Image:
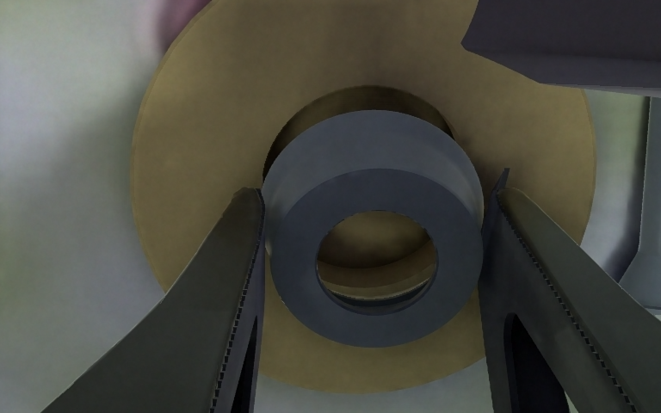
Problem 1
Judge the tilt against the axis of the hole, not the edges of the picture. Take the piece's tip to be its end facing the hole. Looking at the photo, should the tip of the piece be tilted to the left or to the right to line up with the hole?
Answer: To the left.
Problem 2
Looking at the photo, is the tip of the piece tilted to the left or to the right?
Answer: To the right.
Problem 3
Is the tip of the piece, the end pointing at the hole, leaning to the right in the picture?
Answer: Yes
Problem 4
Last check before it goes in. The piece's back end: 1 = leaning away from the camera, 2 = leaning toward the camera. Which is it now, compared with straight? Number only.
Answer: 1
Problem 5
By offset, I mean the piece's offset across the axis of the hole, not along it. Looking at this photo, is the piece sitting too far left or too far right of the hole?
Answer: It's sitting too far left.
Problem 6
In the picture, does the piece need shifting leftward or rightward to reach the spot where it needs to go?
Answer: It needs shifting rightward.
